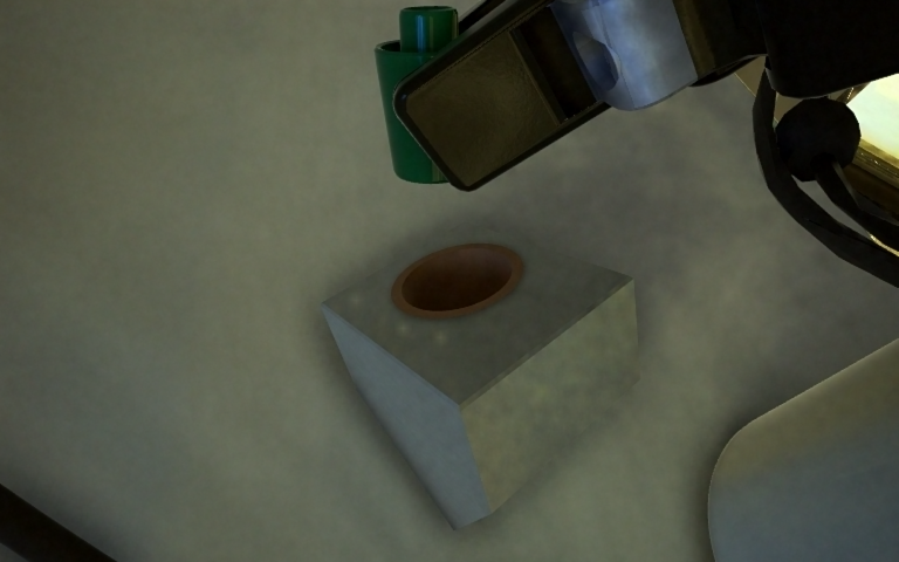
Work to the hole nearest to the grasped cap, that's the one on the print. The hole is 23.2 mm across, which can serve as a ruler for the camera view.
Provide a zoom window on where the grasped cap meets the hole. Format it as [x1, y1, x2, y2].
[190, 0, 620, 430]
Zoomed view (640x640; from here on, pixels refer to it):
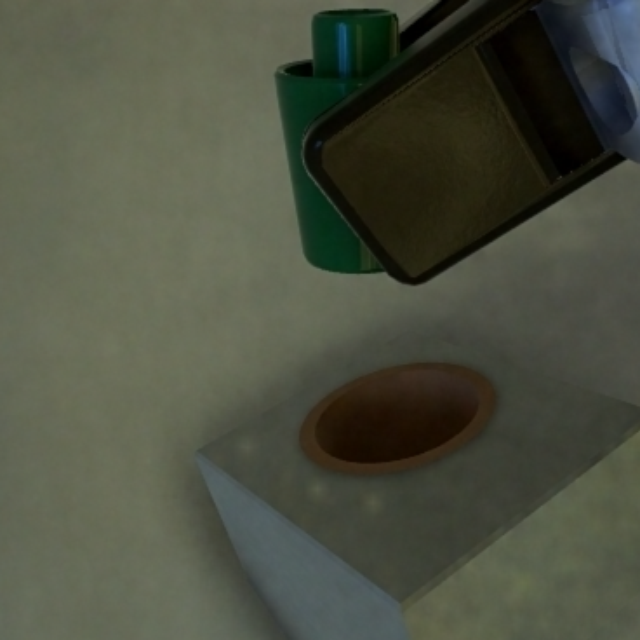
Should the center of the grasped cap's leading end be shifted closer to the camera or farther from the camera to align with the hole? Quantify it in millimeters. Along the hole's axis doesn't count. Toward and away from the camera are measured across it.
4 mm closer
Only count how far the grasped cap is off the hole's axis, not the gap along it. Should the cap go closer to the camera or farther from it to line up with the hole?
Closer
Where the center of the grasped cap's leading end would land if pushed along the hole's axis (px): (400, 395)
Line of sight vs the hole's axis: 60°
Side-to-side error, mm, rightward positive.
1 mm
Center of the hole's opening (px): (396, 413)
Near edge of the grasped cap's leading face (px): (369, 274)
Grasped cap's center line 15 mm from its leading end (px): (359, 131)
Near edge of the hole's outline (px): (407, 458)
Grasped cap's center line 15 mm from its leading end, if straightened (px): (332, 134)
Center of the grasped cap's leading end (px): (363, 252)
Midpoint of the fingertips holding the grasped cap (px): (353, 186)
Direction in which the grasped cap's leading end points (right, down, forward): [0.02, 0.86, 0.51]
